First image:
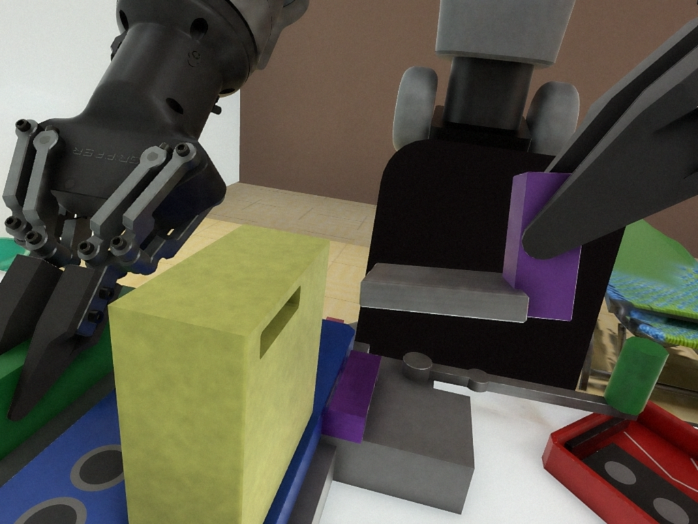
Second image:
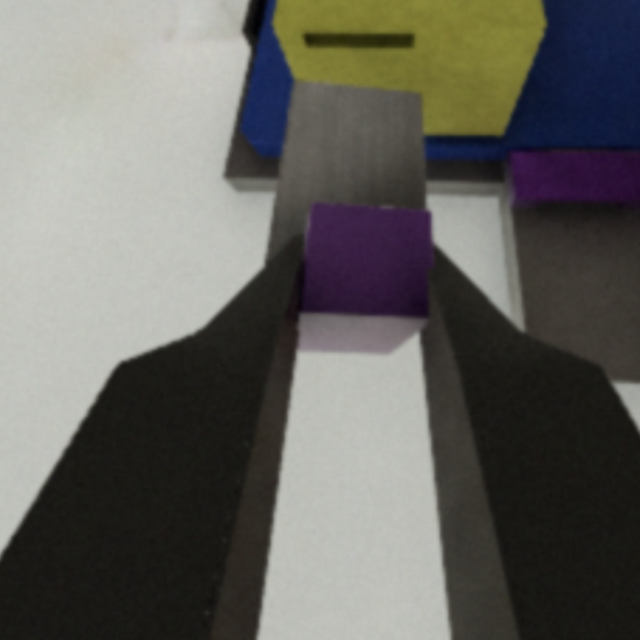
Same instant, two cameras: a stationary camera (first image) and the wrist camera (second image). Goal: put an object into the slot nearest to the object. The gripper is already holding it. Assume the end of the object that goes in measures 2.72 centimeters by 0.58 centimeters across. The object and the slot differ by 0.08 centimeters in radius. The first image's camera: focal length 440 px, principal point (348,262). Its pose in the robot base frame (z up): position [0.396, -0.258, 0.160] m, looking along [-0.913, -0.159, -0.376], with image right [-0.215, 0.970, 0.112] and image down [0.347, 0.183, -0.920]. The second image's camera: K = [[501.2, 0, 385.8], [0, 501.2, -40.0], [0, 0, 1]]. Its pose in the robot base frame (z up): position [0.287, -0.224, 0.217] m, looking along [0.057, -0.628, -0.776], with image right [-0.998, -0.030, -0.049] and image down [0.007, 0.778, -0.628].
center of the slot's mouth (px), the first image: (282,318)
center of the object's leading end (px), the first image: (368,282)
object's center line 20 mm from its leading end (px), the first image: (452,289)
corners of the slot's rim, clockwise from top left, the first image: (301,284), (299,307), (259,361), (260,333)
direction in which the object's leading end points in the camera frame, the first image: [-0.98, -0.08, 0.17]
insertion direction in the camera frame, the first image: [-0.97, -0.18, 0.16]
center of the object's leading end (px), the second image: (357,91)
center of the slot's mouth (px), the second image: (358,40)
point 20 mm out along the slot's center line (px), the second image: (353,115)
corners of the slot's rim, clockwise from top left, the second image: (302,33), (414,33), (414,48), (306,47)
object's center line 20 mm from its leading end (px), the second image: (351,187)
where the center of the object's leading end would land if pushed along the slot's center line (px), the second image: (362,11)
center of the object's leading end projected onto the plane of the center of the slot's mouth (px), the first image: (288,266)
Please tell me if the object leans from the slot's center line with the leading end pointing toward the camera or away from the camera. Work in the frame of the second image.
away
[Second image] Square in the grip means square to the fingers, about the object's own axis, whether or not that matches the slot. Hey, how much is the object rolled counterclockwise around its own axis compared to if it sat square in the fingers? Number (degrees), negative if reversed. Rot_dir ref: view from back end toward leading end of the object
-6.6
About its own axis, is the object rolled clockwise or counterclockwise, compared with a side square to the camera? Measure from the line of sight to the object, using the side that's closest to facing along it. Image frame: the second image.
clockwise
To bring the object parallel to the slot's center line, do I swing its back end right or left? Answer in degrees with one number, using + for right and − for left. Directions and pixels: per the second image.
-0.8
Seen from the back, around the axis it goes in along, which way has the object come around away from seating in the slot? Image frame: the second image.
Clockwise
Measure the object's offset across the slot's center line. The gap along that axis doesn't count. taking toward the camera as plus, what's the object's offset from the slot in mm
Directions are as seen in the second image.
+13.9 mm
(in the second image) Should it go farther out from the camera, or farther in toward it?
Farther out from the camera, 13.9 mm.
